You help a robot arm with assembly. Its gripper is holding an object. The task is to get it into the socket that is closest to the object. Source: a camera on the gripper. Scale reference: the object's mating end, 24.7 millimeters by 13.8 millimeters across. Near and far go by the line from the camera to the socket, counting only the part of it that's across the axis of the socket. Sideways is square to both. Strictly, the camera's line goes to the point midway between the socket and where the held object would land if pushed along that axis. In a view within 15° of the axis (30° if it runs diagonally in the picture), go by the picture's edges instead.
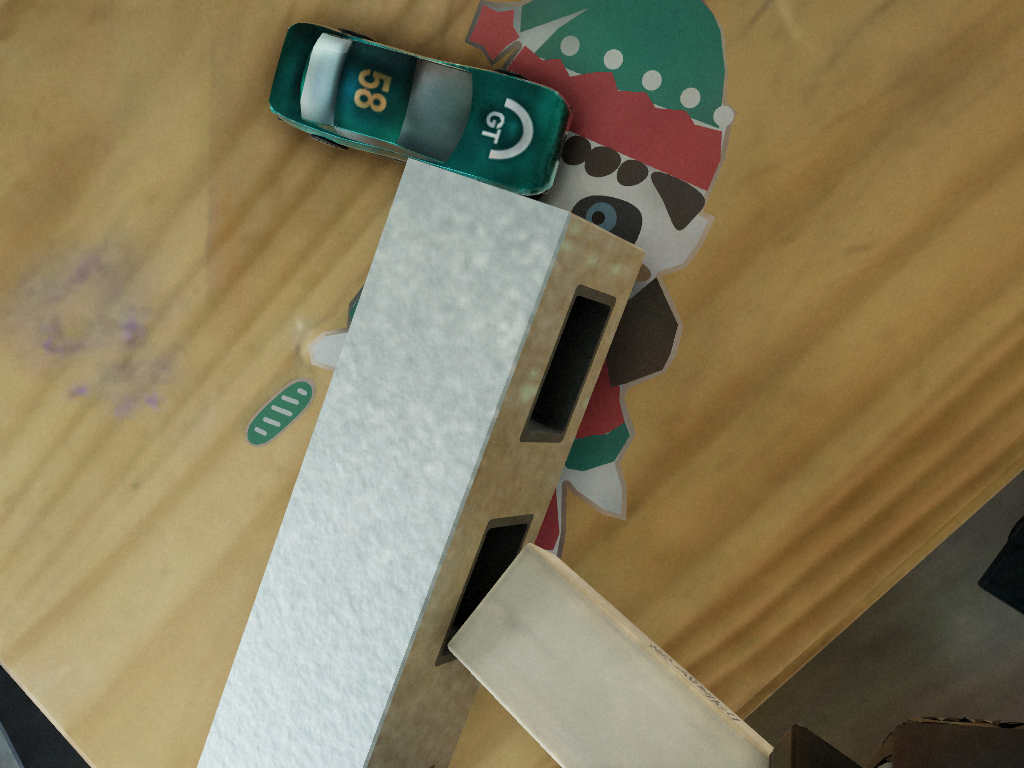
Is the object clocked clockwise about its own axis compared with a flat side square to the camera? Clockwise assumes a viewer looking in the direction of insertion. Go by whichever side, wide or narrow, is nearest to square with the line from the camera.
No
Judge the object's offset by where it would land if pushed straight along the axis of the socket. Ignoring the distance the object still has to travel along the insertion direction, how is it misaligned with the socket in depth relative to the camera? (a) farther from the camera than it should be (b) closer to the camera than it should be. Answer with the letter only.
b
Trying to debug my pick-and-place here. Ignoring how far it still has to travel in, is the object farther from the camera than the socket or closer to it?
Closer
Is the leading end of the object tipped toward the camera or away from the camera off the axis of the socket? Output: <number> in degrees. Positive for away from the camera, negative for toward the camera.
1
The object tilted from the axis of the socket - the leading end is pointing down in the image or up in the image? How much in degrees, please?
12° up
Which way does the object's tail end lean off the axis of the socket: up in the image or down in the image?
Down
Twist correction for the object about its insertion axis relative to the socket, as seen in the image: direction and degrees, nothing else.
counterclockwise 16°
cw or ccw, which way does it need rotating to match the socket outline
ccw
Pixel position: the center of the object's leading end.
[501, 598]
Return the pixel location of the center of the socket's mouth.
[485, 588]
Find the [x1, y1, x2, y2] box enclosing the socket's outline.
[440, 522, 528, 657]
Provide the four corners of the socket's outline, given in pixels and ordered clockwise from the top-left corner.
[488, 528], [528, 522], [483, 642], [440, 657]
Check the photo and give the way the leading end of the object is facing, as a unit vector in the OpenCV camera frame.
[-0.67, -0.52, 0.52]
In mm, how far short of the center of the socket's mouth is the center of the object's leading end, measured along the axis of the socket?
5 mm
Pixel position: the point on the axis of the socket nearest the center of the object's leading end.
[506, 600]
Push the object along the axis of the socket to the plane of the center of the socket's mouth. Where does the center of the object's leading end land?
[480, 586]
